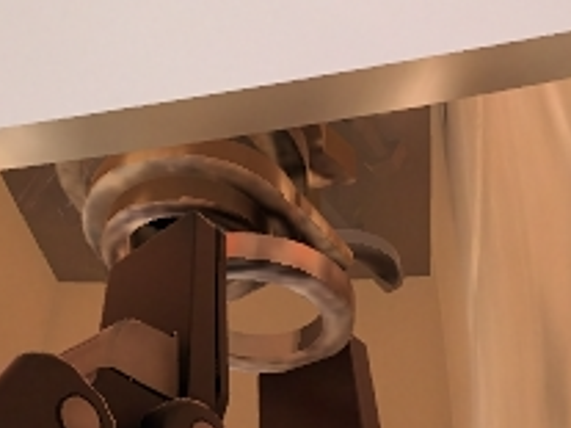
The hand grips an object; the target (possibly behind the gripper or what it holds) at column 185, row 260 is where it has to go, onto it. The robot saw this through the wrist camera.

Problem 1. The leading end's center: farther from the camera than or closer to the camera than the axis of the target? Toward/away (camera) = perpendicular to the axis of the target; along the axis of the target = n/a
Closer

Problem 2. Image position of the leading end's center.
(253, 297)

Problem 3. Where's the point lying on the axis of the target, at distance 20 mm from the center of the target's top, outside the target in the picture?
(169, 340)

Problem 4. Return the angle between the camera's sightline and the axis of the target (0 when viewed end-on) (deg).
52.1

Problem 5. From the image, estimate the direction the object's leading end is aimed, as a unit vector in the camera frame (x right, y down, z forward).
[0.10, -0.58, 0.80]

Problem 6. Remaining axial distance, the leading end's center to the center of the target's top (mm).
16.1 mm

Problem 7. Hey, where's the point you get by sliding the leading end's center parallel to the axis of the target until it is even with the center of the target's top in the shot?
(261, 230)

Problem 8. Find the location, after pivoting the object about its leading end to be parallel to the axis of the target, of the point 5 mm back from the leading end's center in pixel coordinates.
(251, 319)

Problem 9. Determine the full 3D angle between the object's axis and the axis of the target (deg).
1.3
